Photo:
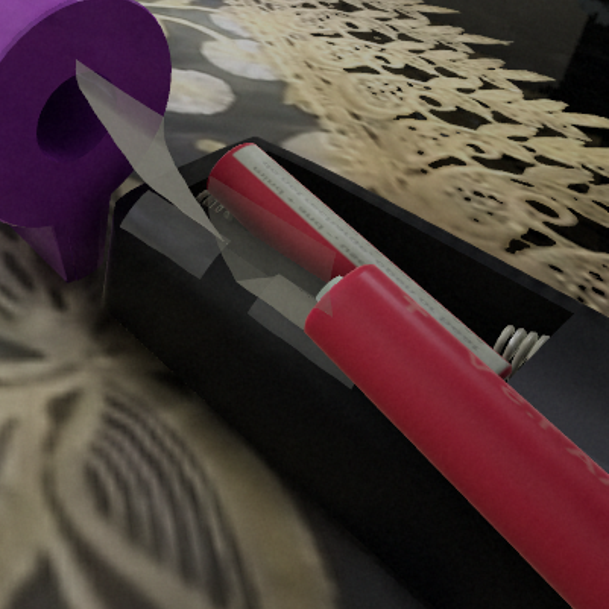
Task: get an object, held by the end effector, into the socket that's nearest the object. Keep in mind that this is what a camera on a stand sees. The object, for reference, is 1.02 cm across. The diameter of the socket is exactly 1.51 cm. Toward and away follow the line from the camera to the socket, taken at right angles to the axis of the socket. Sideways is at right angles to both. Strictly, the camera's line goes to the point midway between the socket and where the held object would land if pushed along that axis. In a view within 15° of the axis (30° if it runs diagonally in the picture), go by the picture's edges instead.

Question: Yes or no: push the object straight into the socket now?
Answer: No. Tilt the object's rear end 10° toward the top of the picture and 10° nearer to the camera, pivoting on its leading end. Then push it straight in.
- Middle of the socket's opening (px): (77, 117)
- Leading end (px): (328, 287)
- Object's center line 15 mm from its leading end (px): (451, 406)
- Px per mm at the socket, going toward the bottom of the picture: 6.6
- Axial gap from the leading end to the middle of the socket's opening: 44.8 mm
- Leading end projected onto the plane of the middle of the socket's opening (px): (74, 109)
